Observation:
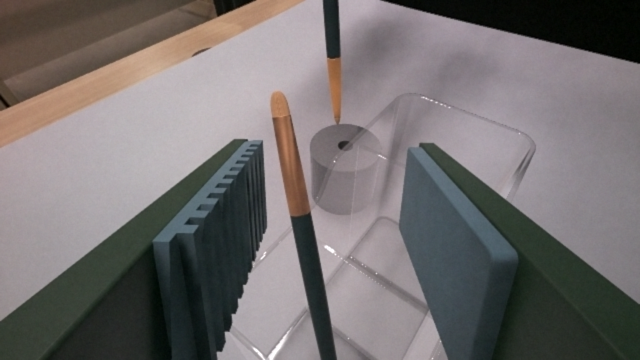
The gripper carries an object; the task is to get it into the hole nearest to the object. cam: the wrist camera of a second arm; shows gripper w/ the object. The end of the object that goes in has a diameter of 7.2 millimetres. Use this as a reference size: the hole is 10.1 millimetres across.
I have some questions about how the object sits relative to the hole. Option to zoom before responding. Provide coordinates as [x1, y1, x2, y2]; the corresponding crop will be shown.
[280, 70, 380, 170]
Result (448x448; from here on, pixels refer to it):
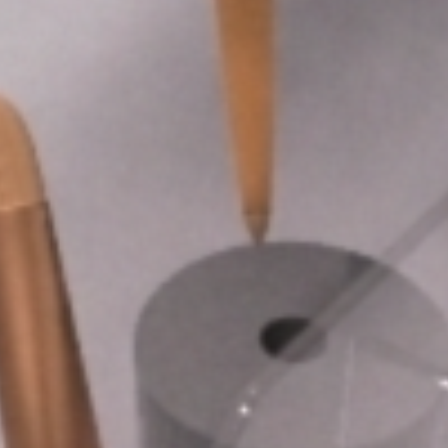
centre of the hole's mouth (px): [293, 339]
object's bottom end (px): [258, 248]
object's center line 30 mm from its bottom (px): [246, 37]
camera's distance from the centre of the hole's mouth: 21.7 cm
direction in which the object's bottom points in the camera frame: [0.09, 0.75, 0.65]
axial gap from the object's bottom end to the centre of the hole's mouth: 18 mm
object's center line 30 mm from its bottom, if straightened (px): [269, 50]
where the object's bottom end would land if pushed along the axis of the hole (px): [253, 345]

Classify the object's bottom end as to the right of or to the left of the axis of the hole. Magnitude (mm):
left, 6 mm

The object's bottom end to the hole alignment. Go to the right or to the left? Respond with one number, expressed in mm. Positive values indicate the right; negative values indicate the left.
6

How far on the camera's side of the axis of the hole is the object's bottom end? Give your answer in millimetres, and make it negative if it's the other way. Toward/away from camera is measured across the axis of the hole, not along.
2

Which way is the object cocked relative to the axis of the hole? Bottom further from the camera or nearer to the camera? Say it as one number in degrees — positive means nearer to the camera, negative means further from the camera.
6.3
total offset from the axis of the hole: 6 mm
